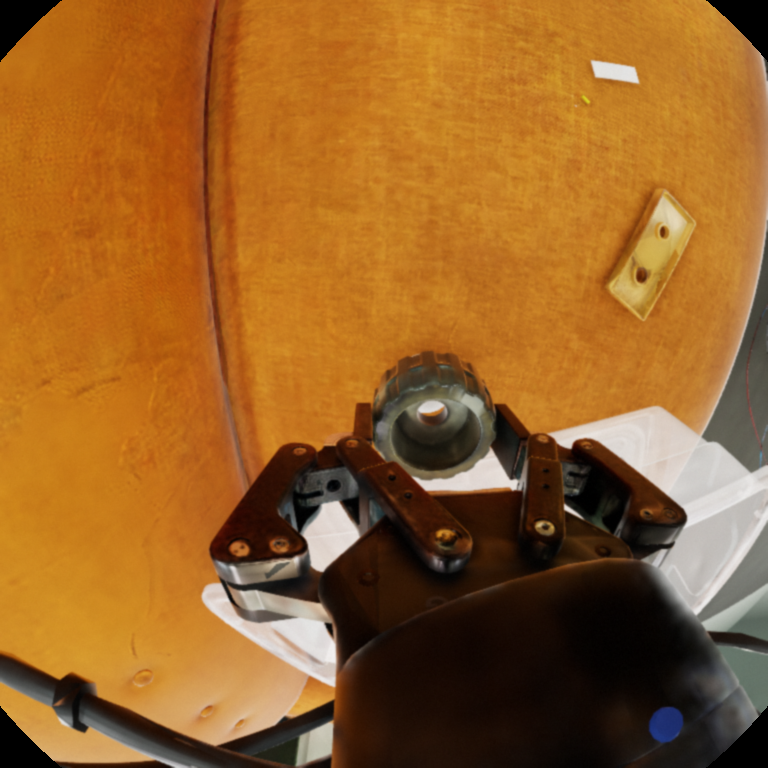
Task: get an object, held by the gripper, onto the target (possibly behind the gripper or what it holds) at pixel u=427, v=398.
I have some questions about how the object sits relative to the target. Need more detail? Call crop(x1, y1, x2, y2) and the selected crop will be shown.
crop(320, 310, 510, 500)
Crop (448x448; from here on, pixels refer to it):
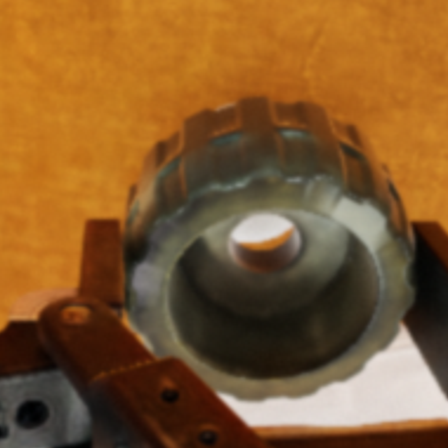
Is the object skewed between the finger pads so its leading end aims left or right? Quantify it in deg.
Right, 4 deg
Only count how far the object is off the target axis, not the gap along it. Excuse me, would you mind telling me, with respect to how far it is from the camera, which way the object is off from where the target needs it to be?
Too near the camera
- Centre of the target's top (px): (253, 208)
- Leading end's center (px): (261, 219)
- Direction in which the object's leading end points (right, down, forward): [0.04, -0.48, 0.87]
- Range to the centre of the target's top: 19.7 cm
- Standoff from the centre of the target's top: 15 mm
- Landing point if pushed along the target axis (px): (256, 187)
